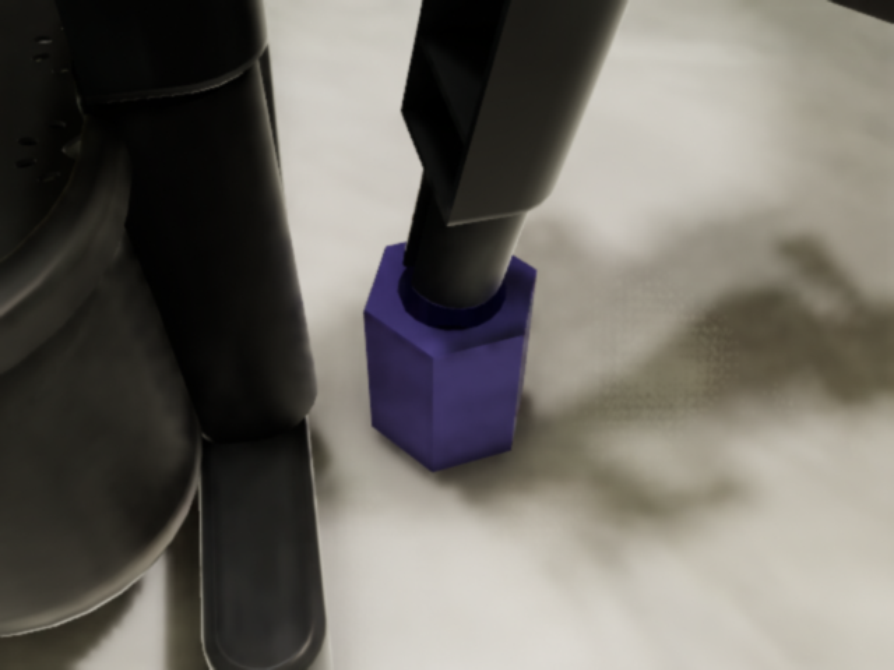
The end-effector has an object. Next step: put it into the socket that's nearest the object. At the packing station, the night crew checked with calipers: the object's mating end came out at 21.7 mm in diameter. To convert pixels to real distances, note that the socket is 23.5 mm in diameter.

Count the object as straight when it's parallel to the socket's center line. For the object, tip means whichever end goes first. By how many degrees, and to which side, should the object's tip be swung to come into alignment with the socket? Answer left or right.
10 degrees, right
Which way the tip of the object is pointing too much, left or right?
It points too much to the left.
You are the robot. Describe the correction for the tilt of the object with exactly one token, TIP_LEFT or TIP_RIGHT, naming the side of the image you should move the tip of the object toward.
TIP_RIGHT
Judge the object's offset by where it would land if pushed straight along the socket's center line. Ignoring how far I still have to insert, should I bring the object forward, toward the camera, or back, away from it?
I should bring it forward.
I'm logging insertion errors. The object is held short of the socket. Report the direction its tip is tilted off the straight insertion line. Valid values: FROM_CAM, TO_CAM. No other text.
FROM_CAM
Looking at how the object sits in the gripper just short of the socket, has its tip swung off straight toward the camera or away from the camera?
Its tip has swung 5° away from the camera.
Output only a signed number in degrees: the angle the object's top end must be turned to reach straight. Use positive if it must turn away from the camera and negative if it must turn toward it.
5
